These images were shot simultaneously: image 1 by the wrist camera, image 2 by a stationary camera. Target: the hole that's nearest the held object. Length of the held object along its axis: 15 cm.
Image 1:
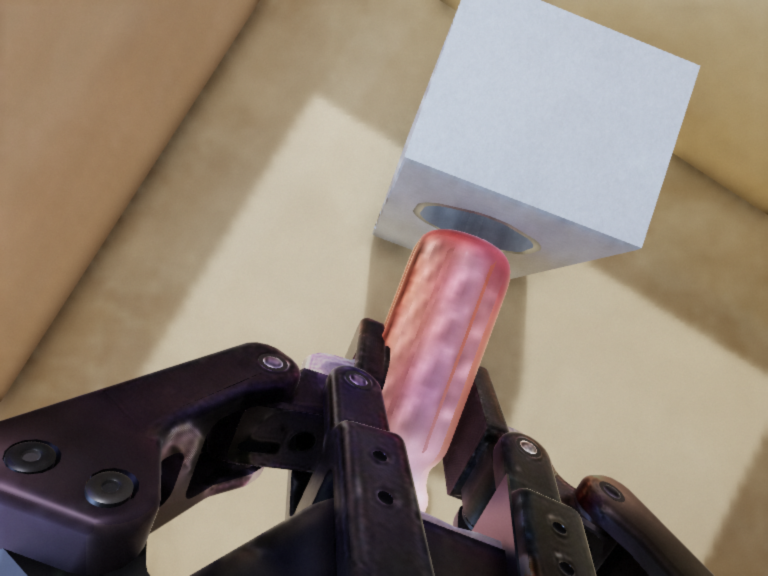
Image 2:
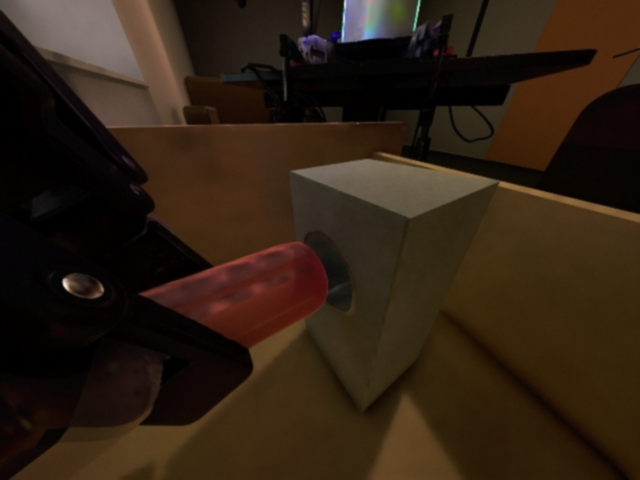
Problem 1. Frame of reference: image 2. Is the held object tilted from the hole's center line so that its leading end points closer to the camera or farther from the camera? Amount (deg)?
1° closer
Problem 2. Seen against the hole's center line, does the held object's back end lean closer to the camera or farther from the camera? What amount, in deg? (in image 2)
1° farther
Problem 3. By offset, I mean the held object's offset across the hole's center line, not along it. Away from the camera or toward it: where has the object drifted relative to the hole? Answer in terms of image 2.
Toward it
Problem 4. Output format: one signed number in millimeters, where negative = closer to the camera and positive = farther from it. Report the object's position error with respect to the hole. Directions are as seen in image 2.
-2.0
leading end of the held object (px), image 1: (470, 237)
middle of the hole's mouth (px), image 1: (475, 230)
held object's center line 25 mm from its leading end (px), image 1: (440, 320)
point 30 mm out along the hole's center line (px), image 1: (441, 327)
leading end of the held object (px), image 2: (317, 268)
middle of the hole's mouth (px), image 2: (325, 273)
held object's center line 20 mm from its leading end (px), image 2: (270, 289)
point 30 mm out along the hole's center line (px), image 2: (255, 306)
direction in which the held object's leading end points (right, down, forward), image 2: [0.84, -0.31, 0.43]
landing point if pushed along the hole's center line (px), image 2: (324, 265)
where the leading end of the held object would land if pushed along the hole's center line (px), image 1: (474, 226)
